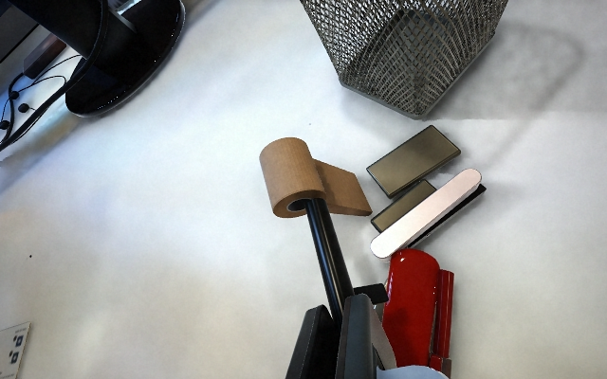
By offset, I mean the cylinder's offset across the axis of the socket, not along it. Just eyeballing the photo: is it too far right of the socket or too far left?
It's too far right.
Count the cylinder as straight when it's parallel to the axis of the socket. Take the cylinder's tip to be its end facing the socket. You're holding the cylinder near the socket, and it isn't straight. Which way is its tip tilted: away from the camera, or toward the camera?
away
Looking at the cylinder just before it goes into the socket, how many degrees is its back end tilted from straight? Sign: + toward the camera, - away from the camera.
+5°
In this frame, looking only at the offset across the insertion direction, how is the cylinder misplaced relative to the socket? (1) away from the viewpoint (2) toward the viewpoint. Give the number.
2
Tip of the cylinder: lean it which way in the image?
Left
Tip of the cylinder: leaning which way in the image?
Right
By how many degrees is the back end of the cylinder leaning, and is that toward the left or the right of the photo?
4°, toward the left.
